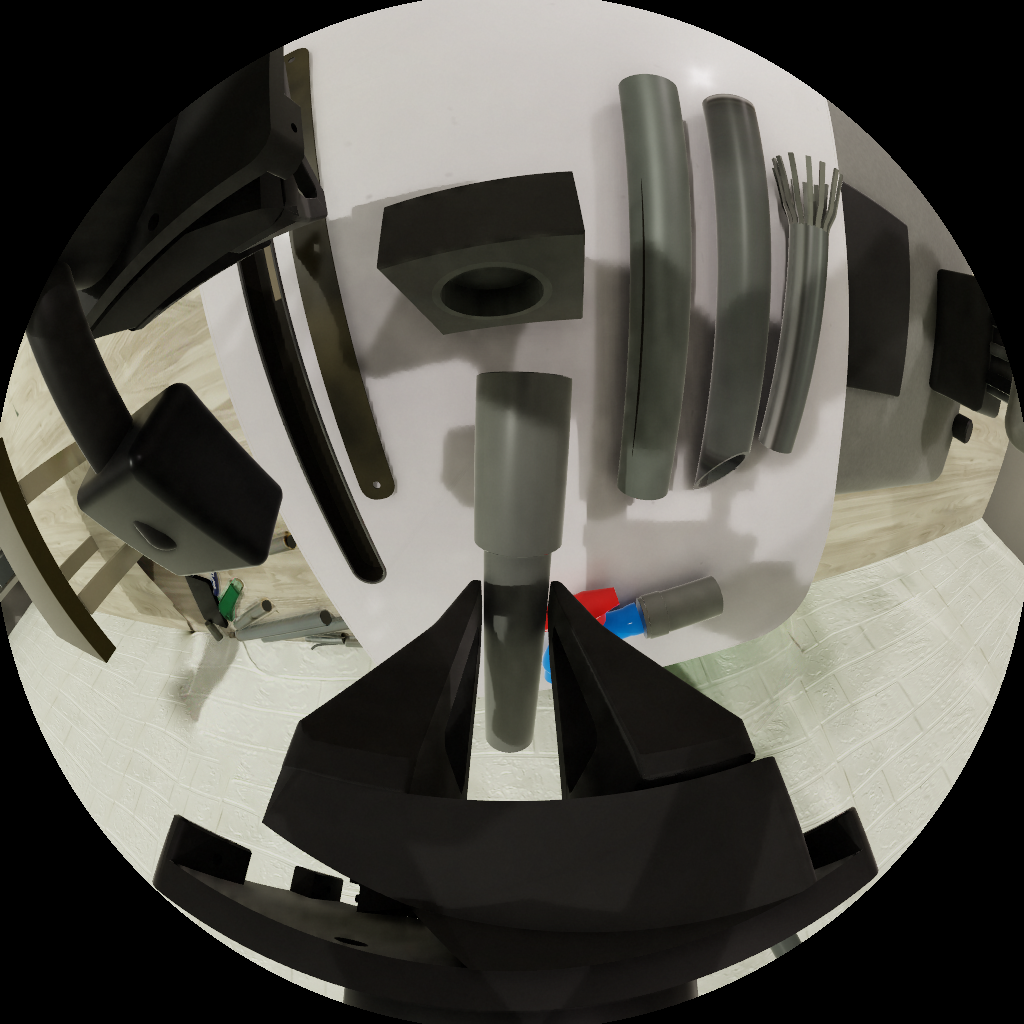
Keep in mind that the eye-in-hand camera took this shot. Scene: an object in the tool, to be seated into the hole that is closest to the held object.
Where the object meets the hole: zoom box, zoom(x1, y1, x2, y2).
zoom(290, 190, 890, 790)
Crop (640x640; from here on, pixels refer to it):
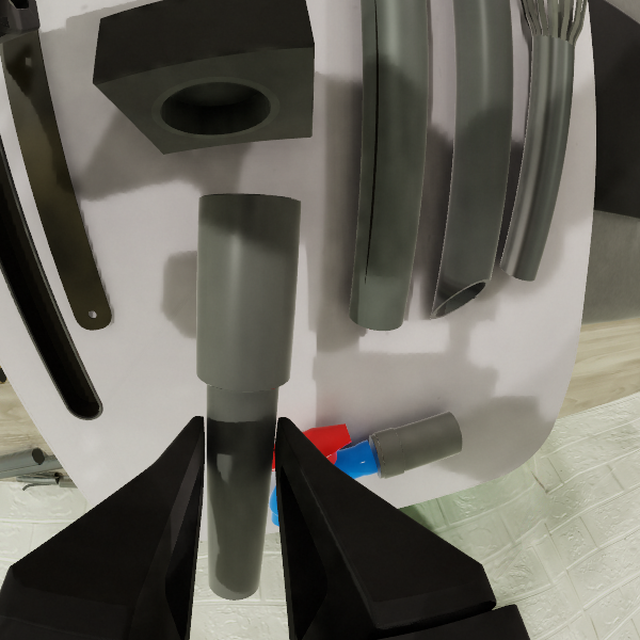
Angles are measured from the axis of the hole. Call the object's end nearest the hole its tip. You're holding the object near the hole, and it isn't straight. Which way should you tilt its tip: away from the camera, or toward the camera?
away
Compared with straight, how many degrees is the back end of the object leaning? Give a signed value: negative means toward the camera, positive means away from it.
+11.6°
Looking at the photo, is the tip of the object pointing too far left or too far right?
It's pointing too far right.
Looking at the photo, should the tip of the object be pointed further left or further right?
It should be pointed further left.
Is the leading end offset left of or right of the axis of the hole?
Right
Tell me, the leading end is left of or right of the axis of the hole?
Right
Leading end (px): (250, 198)
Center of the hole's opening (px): (215, 111)
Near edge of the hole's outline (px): (211, 82)
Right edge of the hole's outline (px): (270, 109)
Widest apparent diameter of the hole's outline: 110 px
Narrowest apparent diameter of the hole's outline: 52 px
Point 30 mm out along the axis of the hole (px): (220, 210)
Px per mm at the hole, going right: 3.6
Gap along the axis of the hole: 27.3 mm
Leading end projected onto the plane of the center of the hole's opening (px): (243, 109)
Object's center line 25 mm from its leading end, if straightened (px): (255, 293)
